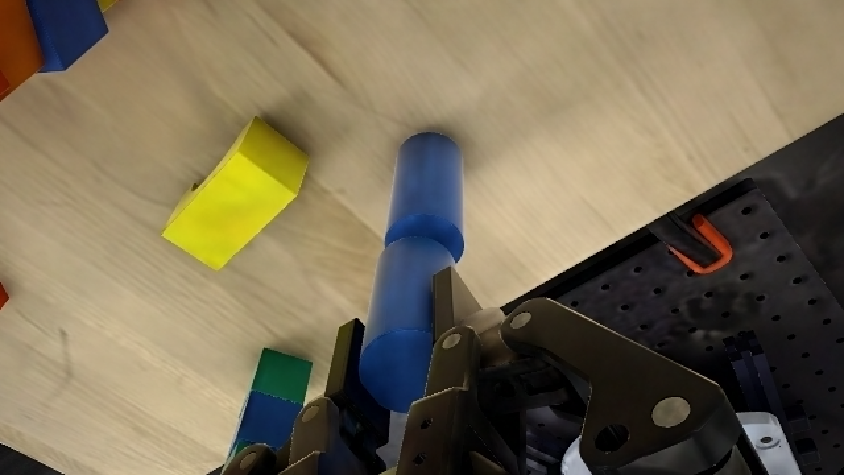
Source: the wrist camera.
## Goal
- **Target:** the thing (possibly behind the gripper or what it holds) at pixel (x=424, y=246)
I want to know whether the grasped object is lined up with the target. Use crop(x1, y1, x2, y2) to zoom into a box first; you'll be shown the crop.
crop(210, 60, 610, 460)
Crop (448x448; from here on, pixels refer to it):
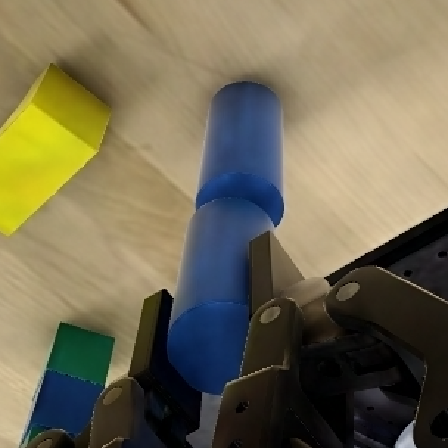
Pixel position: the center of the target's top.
[239, 208]
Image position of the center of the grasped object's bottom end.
[230, 238]
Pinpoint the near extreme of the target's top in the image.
[242, 172]
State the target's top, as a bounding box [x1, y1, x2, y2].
[195, 172, 284, 242]
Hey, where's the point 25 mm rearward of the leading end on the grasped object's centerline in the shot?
[228, 278]
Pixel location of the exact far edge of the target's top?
[237, 242]
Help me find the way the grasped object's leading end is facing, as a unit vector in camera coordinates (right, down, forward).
[0.02, -0.42, 0.91]
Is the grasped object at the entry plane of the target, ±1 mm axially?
No
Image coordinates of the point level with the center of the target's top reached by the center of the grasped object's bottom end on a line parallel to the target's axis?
[232, 220]
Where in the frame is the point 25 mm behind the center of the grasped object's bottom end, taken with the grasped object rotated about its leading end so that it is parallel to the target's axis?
[226, 294]
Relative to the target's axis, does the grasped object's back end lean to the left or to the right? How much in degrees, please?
0.7 deg right
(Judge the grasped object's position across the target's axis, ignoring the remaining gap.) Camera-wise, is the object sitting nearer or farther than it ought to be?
farther
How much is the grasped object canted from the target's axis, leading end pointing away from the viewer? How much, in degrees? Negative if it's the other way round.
13.6
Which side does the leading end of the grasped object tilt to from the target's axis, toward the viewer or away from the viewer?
Away
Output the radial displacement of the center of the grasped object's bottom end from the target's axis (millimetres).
6
